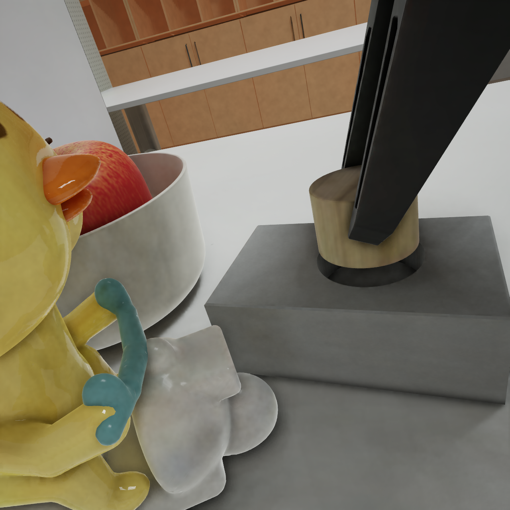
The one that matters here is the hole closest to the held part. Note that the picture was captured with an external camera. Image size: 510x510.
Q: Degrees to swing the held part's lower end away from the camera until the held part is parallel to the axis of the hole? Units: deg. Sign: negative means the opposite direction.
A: 3

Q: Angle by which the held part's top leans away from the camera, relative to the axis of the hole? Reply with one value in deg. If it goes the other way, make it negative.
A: 3
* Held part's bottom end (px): (367, 243)
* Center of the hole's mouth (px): (368, 255)
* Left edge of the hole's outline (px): (316, 260)
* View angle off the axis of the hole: 57 deg
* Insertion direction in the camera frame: [0.23, 0.84, 0.50]
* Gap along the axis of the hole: 4.9 mm
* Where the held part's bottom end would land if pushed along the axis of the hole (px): (368, 256)
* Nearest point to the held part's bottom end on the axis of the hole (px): (367, 242)
